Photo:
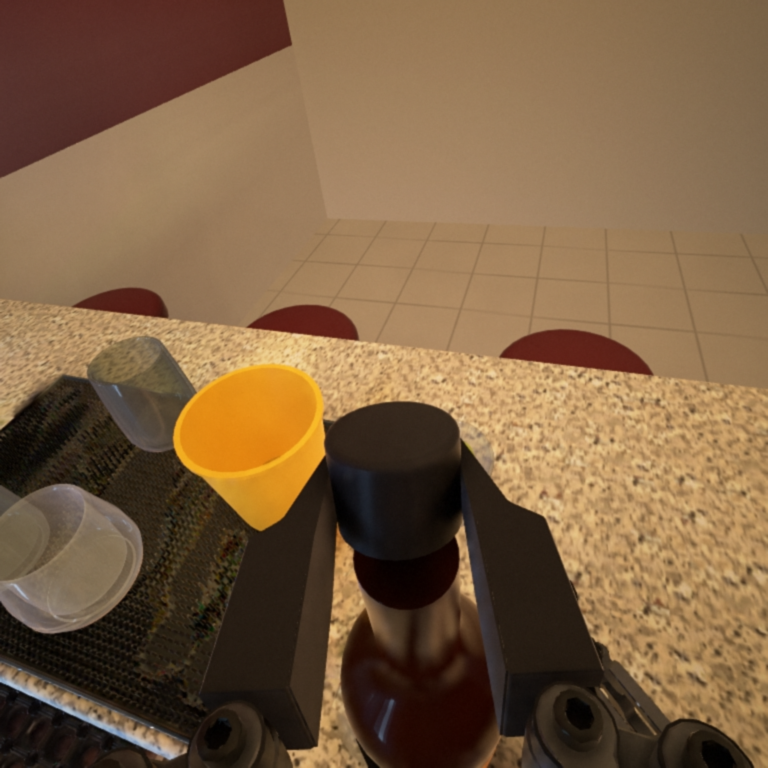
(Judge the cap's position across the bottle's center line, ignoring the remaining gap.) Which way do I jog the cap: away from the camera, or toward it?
toward
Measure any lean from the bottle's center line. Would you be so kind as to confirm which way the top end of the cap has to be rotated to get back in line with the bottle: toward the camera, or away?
Toward
